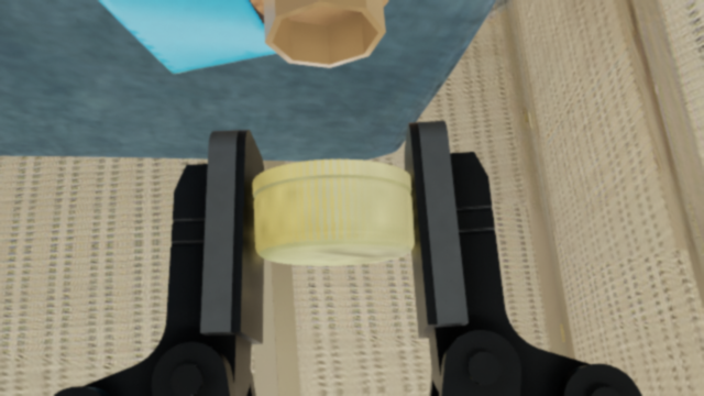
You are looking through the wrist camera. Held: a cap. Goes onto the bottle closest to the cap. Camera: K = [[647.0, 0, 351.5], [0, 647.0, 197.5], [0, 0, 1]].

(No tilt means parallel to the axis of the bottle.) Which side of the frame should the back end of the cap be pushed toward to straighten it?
Right

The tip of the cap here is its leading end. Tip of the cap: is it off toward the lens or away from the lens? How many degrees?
Toward the lens, 4°
